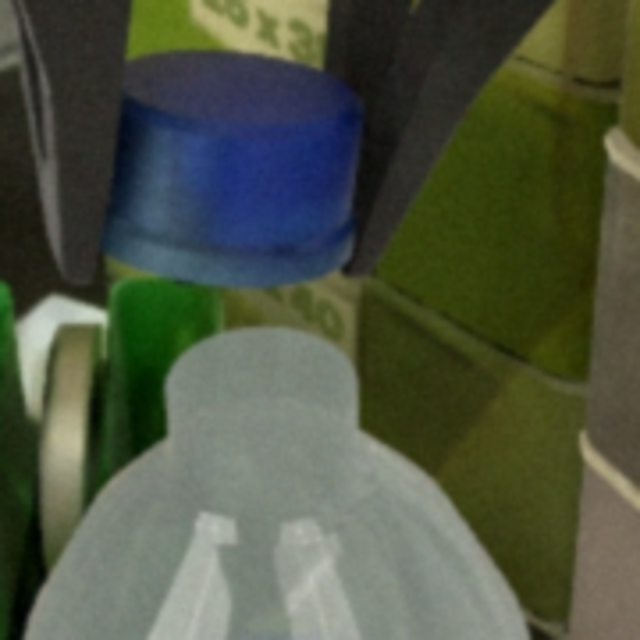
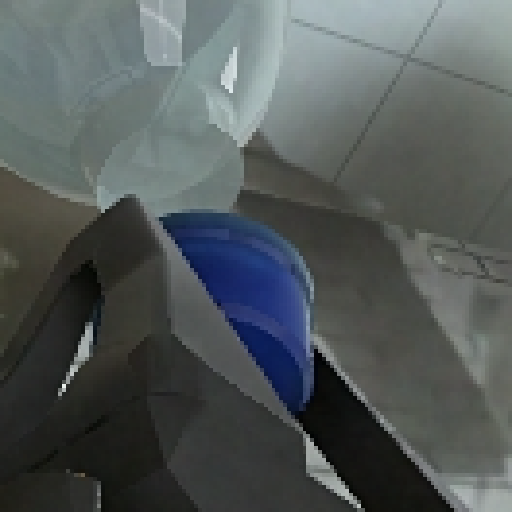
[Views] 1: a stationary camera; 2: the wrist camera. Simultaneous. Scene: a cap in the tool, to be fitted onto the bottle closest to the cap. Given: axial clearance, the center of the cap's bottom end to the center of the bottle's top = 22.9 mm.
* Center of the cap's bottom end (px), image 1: (216, 232)
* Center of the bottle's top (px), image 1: (260, 384)
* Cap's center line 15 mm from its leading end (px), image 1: (228, 123)
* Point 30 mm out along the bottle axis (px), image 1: (252, 199)
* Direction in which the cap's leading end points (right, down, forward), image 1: [-0.06, 0.90, 0.44]
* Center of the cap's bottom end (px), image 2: (202, 298)
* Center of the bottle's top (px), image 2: (171, 182)
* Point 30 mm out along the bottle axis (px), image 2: (217, 300)
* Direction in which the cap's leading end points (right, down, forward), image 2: [0.04, -0.65, 0.76]
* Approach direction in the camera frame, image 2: [-0.23, -0.65, 0.73]
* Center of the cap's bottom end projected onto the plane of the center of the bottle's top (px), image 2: (169, 210)
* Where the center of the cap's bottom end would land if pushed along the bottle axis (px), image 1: (224, 369)
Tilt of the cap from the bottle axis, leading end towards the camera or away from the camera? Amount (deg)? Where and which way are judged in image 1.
13° towards
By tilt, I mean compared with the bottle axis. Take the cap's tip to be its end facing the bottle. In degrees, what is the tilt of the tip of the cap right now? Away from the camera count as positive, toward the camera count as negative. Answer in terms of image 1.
-13°
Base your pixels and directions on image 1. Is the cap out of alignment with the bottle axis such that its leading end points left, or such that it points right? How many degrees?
9° left
